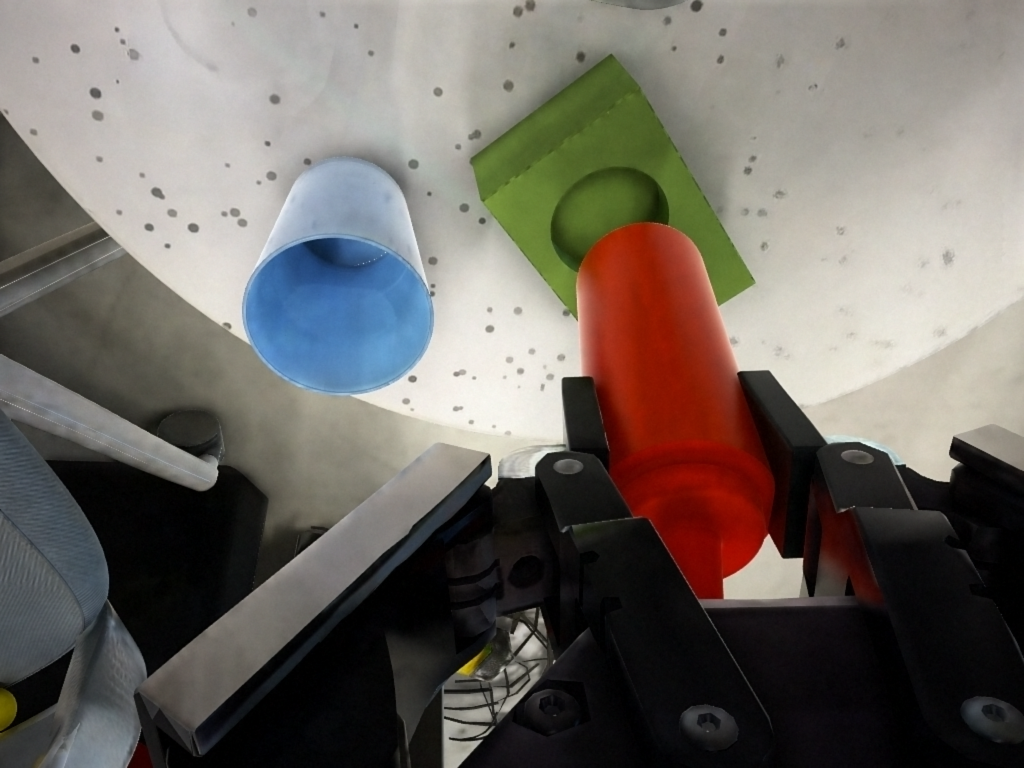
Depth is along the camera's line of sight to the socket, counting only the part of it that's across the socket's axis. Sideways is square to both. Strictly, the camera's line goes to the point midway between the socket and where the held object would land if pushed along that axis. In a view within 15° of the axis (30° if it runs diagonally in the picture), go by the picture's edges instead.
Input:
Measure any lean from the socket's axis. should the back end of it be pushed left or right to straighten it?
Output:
right
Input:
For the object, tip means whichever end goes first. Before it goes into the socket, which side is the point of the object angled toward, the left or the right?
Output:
It's angled toward the right.
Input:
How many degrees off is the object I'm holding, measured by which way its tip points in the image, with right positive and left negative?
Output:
4°
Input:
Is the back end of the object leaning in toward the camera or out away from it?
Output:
toward
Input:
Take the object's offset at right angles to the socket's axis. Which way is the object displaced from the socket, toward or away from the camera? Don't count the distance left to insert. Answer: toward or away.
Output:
away
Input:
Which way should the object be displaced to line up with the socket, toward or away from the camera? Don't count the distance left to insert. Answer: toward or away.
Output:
toward
